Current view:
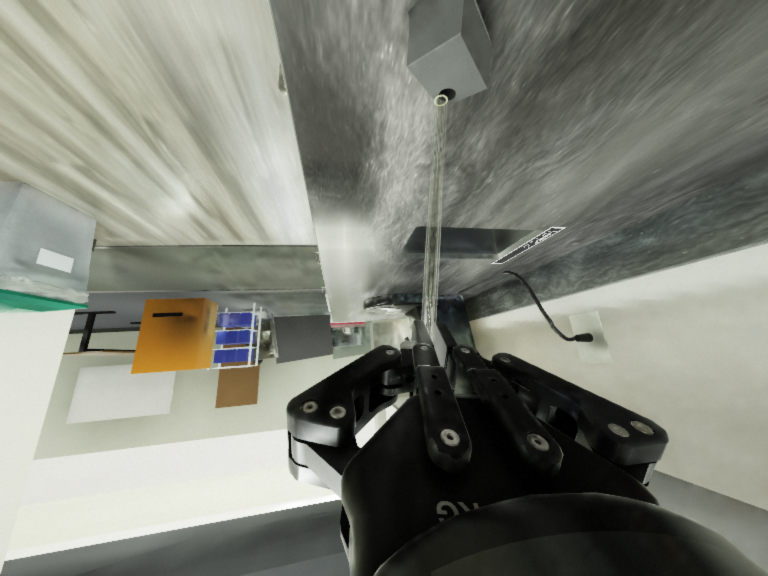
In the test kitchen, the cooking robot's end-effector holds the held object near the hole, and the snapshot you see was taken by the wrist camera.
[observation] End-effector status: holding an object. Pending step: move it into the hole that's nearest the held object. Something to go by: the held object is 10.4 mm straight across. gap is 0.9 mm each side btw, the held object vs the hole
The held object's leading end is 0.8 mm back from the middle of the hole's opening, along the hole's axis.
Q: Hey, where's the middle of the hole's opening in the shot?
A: [447, 94]
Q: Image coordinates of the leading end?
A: [440, 100]
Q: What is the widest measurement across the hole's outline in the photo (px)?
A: 18 px
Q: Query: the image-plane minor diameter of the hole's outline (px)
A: 12 px
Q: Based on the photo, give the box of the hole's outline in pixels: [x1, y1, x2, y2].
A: [438, 88, 455, 100]
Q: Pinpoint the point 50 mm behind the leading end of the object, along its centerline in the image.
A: [437, 165]
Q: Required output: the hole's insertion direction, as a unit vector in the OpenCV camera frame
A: [0.06, -1.00, -0.07]
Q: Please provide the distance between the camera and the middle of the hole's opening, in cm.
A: 22.5 cm
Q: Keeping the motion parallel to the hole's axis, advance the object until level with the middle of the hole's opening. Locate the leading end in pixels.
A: [440, 99]
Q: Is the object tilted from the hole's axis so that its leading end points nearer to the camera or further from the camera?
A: further
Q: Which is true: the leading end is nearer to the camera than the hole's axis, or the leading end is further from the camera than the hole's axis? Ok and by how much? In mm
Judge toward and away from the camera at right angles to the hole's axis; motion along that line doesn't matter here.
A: further, 3.9 mm
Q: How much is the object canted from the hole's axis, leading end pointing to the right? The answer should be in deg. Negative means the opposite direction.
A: -1
